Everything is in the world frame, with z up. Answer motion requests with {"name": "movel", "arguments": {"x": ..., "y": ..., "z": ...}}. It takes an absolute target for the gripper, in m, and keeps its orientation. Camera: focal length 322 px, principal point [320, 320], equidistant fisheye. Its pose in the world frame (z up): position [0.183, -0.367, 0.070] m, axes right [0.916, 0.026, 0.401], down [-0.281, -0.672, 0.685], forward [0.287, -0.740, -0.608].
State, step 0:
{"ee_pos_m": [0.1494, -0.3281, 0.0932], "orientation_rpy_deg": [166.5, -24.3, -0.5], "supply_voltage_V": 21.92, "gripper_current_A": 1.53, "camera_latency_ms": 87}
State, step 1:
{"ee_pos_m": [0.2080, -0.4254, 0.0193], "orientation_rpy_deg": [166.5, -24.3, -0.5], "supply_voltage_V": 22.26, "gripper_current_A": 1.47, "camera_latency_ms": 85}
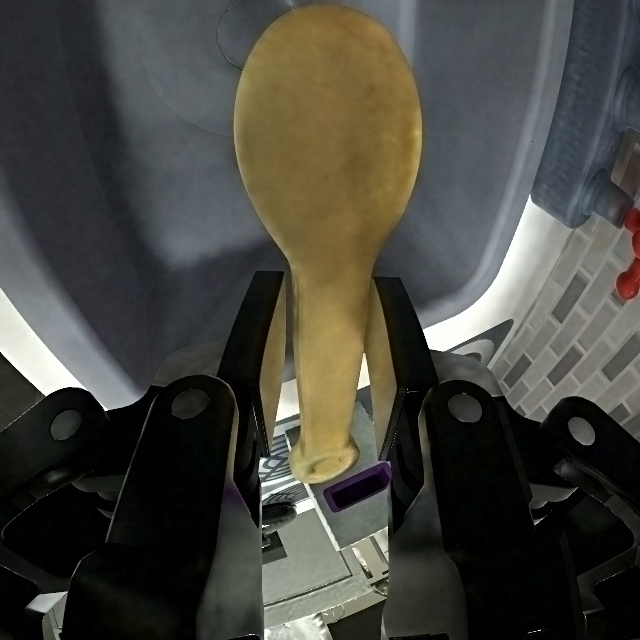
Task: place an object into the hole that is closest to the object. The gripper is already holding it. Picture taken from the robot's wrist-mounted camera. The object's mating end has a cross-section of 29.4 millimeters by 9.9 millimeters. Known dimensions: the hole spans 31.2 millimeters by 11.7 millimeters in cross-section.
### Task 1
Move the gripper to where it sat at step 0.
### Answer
{"name": "movel", "arguments": {"x": 0.1494, "y": -0.3281, "z": 0.0932}}
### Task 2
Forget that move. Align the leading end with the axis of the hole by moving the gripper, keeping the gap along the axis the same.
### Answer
{"name": "movel", "arguments": {"x": 0.2251, "y": -0.4250, "z": 0.0288}}
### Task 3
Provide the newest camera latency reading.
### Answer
85 ms
